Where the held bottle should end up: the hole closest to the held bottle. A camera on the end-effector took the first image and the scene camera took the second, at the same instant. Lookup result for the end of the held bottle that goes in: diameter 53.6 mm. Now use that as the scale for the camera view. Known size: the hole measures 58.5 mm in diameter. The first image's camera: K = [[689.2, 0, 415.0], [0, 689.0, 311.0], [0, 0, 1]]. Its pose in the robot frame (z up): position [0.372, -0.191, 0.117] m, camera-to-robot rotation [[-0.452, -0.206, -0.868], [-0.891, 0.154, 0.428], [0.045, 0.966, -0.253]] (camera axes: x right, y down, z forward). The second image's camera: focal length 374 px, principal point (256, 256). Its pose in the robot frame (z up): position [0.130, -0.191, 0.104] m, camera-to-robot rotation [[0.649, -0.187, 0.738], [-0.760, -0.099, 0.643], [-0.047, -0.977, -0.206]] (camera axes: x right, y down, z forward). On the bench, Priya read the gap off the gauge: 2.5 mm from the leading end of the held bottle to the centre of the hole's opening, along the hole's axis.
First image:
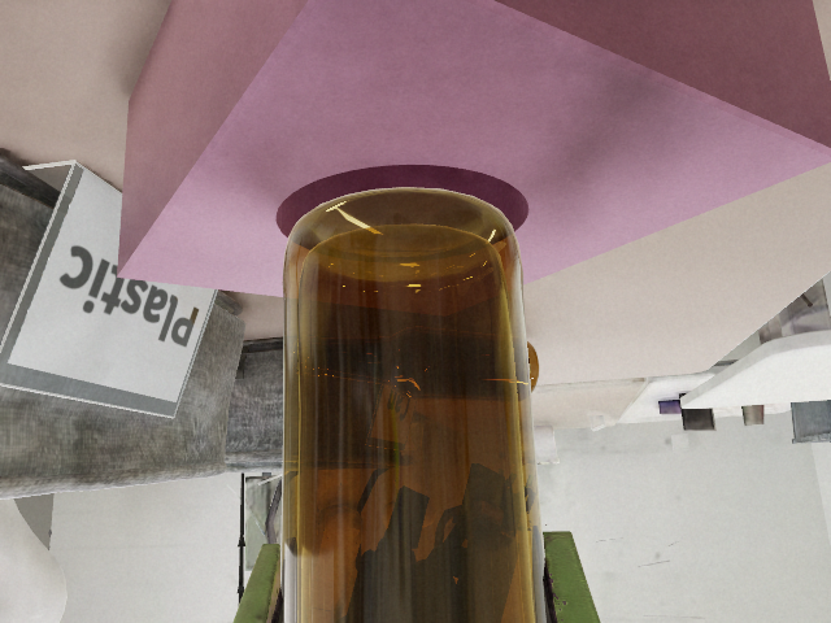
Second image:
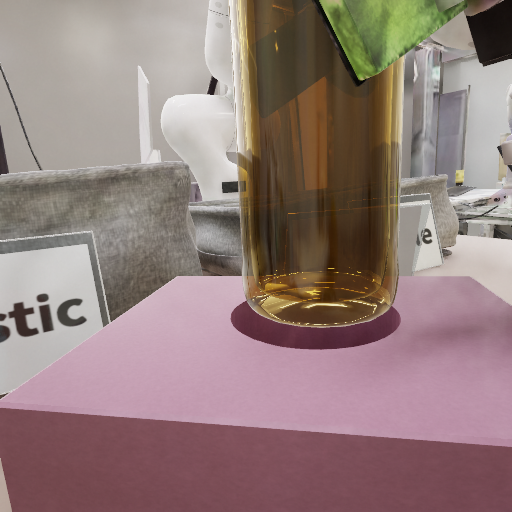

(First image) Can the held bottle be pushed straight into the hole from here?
No. Shift the held bottle 2.5 mm to the far side. Then push it straight in.
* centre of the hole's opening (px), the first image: (402, 222)
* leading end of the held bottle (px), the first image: (401, 228)
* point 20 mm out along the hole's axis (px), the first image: (406, 304)
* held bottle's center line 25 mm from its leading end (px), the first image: (405, 333)
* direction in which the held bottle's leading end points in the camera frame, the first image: [-0.04, -0.96, 0.26]
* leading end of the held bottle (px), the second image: (317, 304)
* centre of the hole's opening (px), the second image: (312, 312)
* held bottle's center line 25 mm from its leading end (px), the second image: (317, 235)
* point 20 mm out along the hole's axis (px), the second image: (311, 257)
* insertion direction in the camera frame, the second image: [0.05, 0.98, 0.21]
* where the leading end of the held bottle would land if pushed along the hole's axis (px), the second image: (318, 310)
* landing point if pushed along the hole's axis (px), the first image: (400, 218)
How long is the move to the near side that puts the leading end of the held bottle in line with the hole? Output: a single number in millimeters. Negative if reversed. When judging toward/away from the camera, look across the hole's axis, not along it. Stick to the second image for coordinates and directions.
1.7
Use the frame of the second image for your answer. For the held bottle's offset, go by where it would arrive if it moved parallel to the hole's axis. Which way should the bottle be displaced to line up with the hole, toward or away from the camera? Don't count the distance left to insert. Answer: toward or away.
toward
